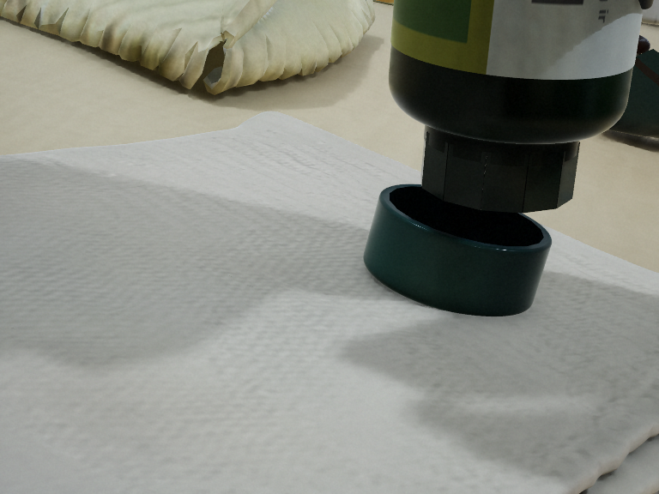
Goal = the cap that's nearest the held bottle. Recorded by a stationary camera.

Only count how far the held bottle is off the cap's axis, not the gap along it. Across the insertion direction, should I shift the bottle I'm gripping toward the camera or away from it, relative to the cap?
I should shift it toward the camera.

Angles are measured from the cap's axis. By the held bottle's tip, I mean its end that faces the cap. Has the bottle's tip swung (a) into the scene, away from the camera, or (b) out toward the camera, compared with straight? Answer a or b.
a

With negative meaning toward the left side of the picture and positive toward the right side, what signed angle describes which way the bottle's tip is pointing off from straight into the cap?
+9.5°

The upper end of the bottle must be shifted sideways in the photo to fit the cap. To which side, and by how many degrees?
Right, 9.5°

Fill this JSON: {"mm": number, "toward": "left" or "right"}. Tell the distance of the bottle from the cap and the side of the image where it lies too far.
{"mm": 4, "toward": "right"}
